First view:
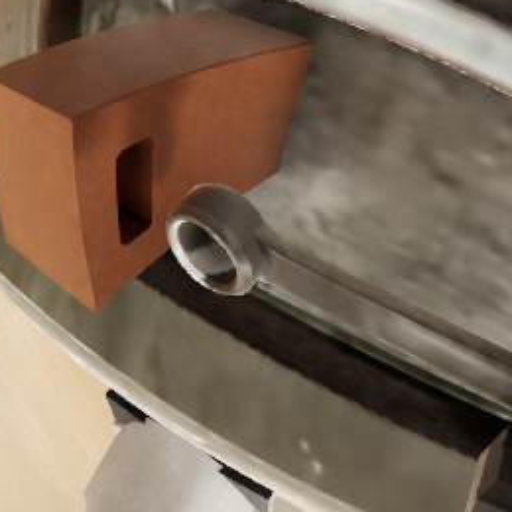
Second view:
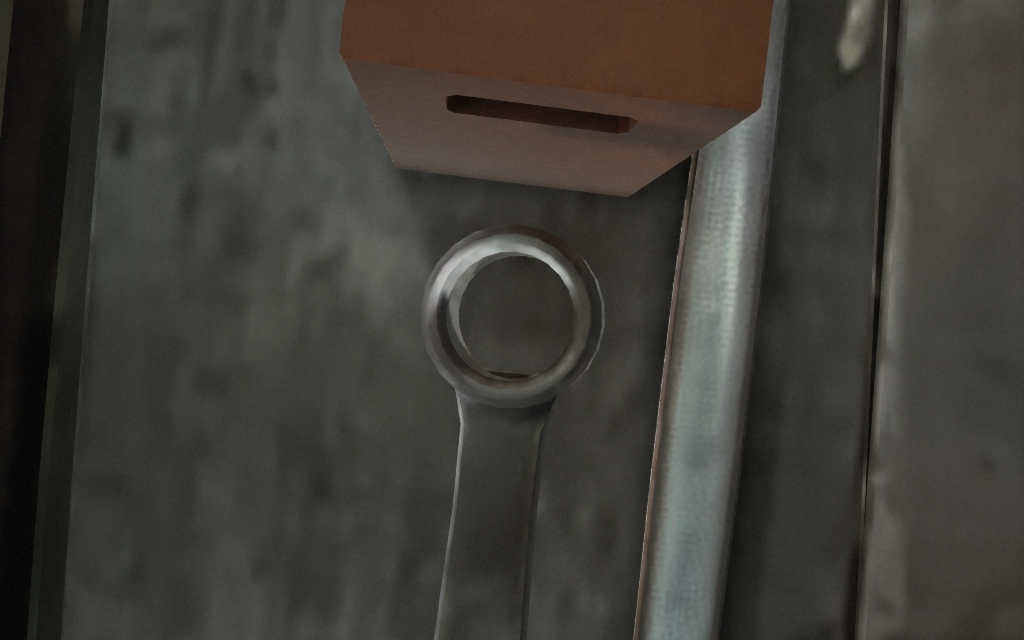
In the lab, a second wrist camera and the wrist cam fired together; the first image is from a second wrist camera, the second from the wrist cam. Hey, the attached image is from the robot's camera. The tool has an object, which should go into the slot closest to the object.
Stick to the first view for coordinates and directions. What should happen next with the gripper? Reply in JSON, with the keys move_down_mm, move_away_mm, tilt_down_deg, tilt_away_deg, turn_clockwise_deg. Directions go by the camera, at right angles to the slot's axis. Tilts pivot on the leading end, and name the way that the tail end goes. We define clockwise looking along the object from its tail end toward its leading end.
{"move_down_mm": -0.4, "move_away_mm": -0.3, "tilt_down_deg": 1, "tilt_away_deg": 0, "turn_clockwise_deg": 12}
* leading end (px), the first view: (177, 219)
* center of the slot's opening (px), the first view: (134, 193)
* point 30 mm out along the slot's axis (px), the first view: (236, 250)
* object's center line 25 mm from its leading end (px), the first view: (274, 270)
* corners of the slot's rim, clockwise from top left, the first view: (115, 154), (153, 134), (152, 226), (121, 249)
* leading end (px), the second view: (523, 227)
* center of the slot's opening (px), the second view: (540, 115)
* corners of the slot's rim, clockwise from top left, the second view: (445, 93), (641, 118), (625, 134), (447, 111)
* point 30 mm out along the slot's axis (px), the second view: (512, 354)
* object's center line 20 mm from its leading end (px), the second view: (506, 386)
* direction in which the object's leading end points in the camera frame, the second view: [0.10, -0.99, -0.02]
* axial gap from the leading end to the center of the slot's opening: 14.1 mm
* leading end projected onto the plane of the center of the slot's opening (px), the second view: (536, 114)
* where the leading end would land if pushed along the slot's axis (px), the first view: (134, 195)
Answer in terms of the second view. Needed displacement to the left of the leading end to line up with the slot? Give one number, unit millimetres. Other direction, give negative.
-0.5
